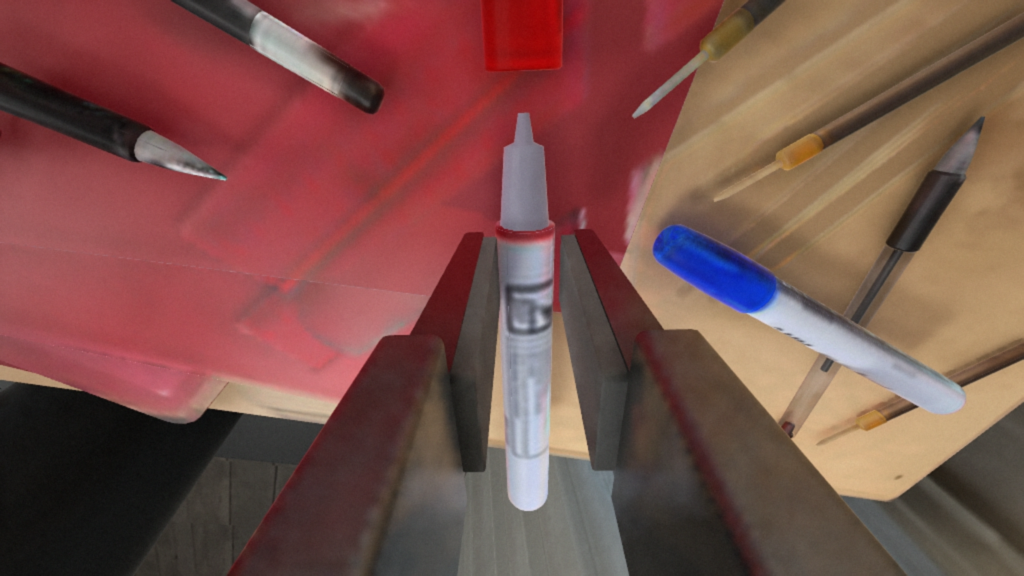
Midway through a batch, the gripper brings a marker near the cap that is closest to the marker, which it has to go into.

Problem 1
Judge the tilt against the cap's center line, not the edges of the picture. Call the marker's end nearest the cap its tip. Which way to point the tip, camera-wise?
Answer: Toward the camera.
